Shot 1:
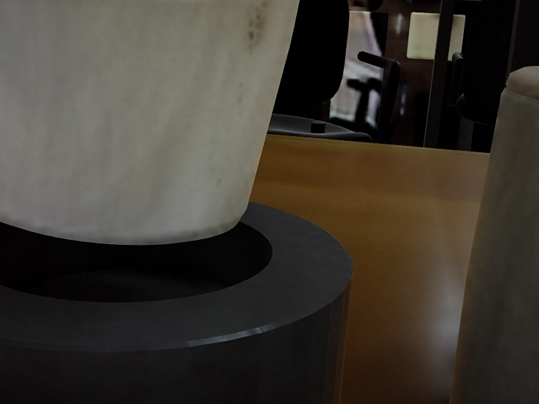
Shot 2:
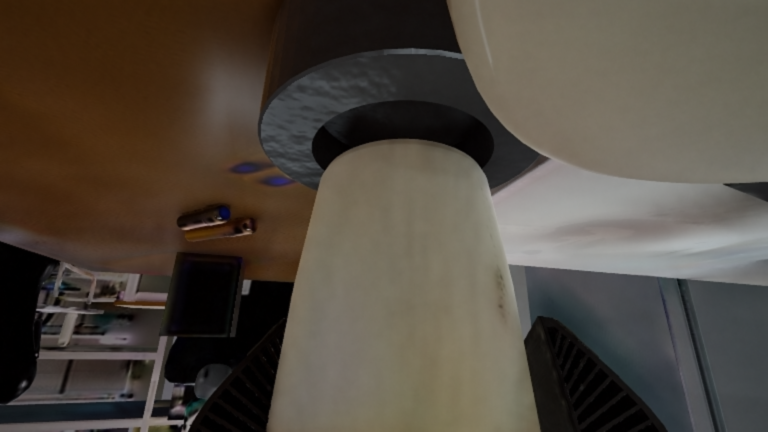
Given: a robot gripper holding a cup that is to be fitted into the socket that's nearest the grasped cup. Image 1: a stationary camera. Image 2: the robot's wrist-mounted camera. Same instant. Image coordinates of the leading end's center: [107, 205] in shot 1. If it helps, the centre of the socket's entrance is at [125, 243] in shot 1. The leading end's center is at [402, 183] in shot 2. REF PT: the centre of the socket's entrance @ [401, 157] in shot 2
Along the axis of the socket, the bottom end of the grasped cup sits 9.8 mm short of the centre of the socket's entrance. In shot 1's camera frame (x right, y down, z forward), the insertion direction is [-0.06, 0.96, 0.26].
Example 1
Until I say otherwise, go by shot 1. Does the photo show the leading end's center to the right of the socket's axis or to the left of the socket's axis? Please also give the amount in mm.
4.6 mm left

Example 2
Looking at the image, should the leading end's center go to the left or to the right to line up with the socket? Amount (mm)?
4.6 mm right
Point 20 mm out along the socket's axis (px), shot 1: [126, 165]
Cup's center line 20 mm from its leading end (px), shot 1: [115, 125]
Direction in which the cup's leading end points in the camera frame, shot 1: [-0.15, 0.96, 0.24]
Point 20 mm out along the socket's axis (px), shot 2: [401, 202]
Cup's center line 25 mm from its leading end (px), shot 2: [402, 239]
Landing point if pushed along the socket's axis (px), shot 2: [402, 162]
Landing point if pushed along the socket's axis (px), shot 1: [106, 243]
